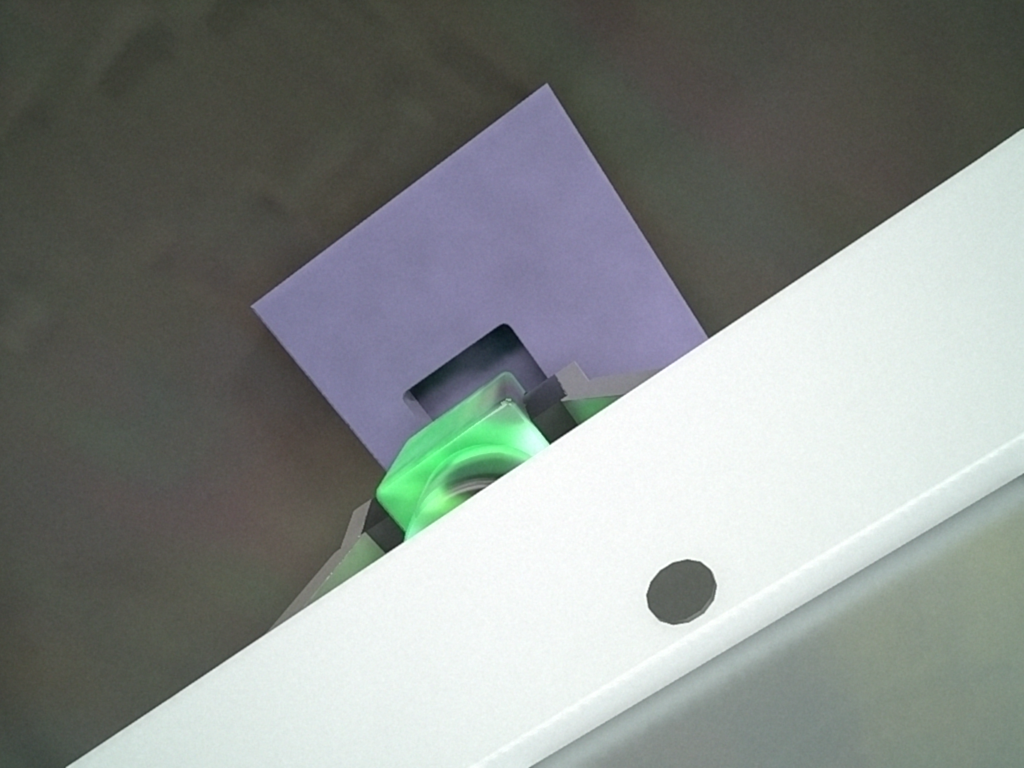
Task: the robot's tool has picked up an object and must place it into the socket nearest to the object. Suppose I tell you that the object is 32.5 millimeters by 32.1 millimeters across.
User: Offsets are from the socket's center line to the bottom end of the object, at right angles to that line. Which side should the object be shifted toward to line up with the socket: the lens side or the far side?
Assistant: the lens side

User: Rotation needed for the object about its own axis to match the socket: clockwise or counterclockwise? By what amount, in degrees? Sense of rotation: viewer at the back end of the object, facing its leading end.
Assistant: 1 deg clockwise

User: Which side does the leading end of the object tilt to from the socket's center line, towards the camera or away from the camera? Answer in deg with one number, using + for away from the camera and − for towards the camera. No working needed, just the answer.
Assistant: 2

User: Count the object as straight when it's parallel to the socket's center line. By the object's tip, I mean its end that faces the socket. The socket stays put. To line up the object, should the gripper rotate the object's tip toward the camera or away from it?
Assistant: Rotate the tip 2° toward the camera.
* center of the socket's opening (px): [491, 409]
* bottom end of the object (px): [494, 455]
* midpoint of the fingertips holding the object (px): [484, 459]
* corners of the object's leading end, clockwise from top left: [403, 442], [507, 366], [583, 468], [482, 539]
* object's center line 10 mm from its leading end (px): [493, 468]
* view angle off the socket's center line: 14 deg
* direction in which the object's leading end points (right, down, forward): [-0.02, -0.18, 0.98]
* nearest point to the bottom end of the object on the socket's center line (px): [491, 415]
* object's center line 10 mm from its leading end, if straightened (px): [495, 469]
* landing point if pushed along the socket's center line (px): [493, 448]
